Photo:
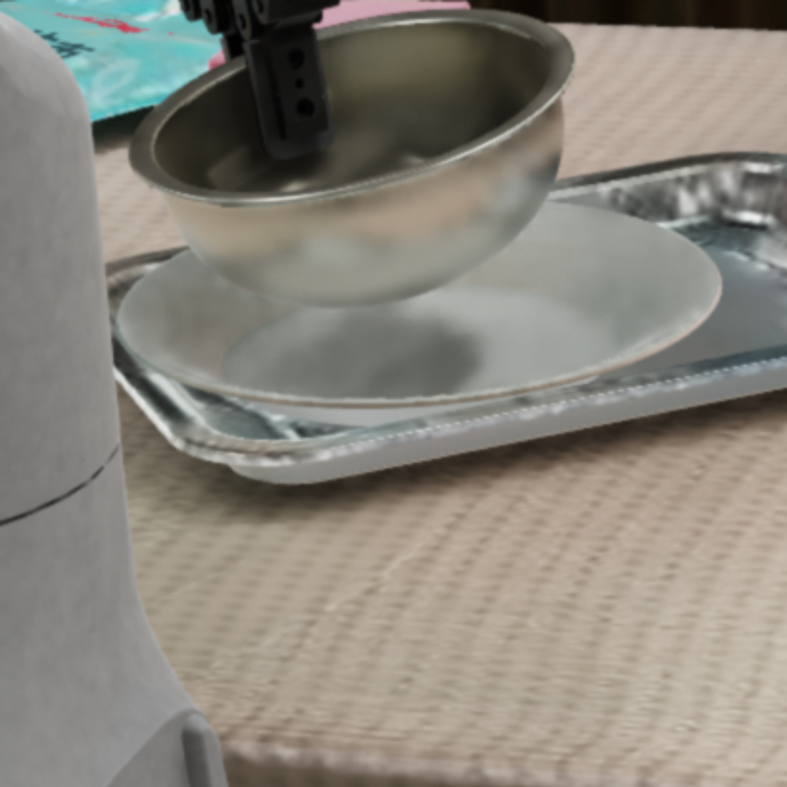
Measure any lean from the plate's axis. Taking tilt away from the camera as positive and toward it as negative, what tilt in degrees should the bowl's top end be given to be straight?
+4°
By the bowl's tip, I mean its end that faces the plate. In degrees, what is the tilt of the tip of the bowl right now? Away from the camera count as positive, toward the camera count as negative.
+4°
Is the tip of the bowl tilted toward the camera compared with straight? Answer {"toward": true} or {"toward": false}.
{"toward": false}
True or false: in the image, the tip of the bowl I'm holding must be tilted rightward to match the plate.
False
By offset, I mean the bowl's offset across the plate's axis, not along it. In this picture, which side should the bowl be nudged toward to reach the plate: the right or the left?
It should be nudged toward the right.
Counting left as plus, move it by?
-7 mm
